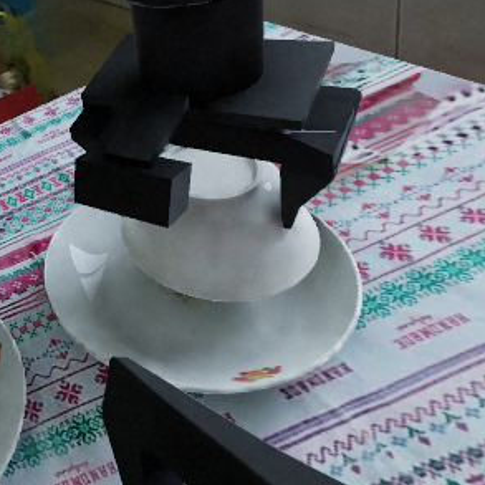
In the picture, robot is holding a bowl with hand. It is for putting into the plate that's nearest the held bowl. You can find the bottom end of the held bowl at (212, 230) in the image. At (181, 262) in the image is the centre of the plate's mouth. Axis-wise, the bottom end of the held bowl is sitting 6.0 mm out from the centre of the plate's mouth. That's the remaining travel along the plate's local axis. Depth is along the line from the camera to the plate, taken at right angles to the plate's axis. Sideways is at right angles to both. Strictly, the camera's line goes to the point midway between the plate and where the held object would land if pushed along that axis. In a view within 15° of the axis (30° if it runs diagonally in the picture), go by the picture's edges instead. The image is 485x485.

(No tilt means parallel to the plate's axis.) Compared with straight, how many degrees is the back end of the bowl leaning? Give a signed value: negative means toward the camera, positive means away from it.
-4°
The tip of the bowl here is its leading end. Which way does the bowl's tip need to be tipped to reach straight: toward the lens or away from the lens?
Toward the lens, by 4°.
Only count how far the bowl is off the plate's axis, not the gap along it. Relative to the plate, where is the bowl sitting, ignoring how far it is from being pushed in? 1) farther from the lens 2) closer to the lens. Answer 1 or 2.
1
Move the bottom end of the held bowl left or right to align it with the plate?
Left
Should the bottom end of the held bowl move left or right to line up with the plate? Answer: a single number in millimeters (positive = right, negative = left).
-21
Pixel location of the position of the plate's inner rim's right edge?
(351, 261)
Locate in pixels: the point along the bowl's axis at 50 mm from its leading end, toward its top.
(209, 175)
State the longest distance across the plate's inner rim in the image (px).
311 px
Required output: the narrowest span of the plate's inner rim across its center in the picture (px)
208 px
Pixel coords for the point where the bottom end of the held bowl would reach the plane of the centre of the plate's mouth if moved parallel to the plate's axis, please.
(213, 237)
